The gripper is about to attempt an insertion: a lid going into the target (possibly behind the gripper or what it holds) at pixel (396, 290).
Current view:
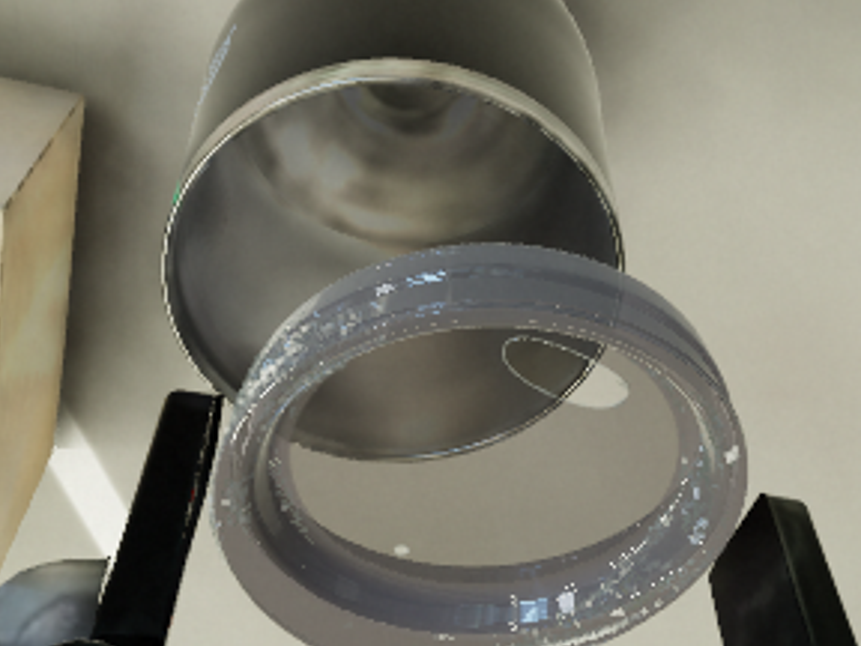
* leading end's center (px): (480, 426)
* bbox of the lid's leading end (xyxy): [242, 237, 718, 570]
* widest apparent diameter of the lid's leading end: 478 px
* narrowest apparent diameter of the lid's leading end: 330 px
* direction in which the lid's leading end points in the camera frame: [-0.04, -0.57, 0.82]
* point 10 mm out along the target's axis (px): (394, 325)
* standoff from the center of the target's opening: 24.5 mm
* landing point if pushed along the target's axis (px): (474, 331)
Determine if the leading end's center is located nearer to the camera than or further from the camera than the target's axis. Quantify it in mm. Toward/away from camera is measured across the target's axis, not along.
9.0 mm further
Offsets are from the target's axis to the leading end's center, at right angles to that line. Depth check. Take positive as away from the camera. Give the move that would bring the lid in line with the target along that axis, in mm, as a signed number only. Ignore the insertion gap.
-9.0
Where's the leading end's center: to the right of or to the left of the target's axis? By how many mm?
13.4 mm right
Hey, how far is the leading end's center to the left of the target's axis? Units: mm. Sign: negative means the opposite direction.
-13.4
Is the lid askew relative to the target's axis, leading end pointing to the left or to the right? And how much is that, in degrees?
0°
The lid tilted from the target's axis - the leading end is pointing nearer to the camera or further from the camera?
nearer
